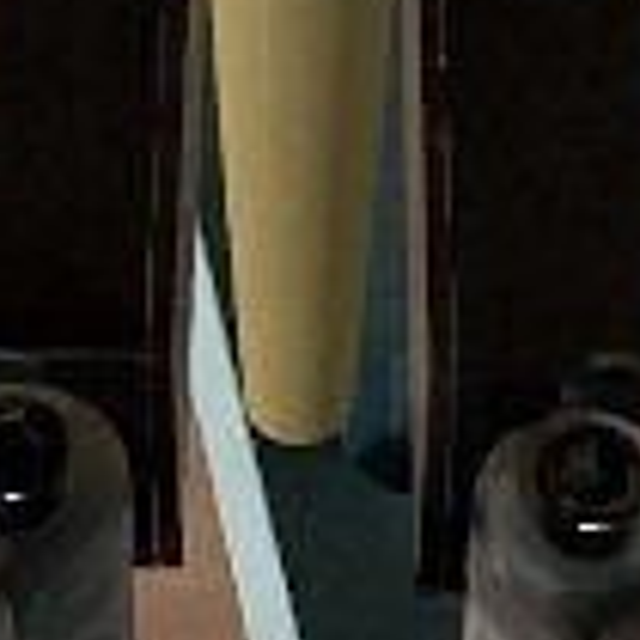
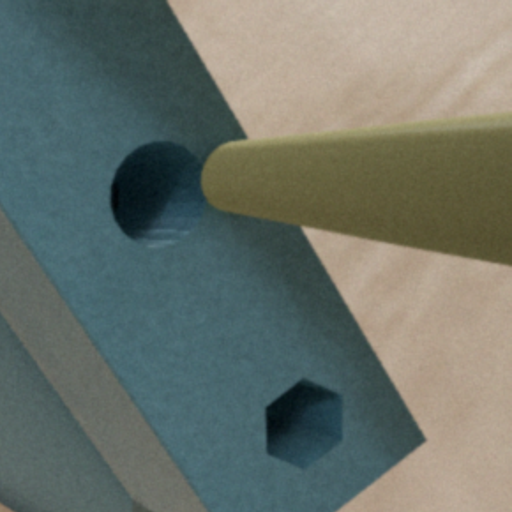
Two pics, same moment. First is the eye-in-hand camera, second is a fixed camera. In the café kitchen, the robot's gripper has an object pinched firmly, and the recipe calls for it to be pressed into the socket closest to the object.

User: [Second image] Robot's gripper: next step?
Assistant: Tilt the object's rear end 4° up in the image, pivoting on its leading end. Move the object 1.6 mm down in the image and 9.6 mm closer to the camera. Then push it straight in.
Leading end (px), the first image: (299, 397)
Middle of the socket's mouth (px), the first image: (422, 420)
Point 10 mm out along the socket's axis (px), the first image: (424, 346)
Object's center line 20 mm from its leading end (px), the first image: (300, 229)
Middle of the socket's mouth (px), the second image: (159, 194)
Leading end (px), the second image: (232, 176)
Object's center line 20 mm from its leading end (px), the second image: (345, 181)
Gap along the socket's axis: 0.4 mm
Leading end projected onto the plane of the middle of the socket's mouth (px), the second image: (231, 176)
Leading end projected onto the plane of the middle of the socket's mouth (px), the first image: (299, 400)
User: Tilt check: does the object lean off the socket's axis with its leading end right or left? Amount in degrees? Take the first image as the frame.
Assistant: 1° left
